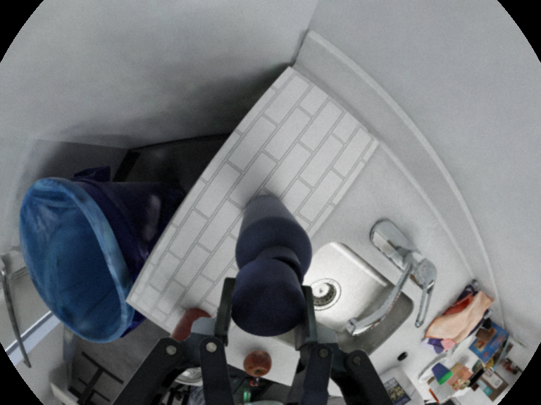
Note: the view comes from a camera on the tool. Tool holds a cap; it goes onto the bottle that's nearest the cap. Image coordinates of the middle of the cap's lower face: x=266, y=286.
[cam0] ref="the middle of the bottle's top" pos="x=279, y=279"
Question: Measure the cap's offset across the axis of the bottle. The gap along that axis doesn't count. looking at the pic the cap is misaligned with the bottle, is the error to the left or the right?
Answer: to the left
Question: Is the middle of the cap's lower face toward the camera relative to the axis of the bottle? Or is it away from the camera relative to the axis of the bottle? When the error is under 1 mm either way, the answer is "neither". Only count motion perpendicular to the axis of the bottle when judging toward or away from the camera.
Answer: toward
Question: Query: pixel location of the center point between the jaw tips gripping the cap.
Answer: x=266, y=288
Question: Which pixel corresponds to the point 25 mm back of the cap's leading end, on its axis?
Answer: x=267, y=309
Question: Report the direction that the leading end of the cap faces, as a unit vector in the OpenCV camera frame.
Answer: [-0.05, -0.17, 0.98]
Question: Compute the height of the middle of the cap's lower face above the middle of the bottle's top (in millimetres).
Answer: 13.3 mm
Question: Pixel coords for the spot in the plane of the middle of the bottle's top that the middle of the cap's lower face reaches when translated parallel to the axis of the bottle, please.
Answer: x=265, y=276
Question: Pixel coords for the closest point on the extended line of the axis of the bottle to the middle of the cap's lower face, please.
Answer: x=281, y=288
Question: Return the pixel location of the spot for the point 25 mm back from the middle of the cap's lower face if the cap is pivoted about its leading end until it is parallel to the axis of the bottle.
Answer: x=268, y=309
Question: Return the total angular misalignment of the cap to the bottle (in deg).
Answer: 1°
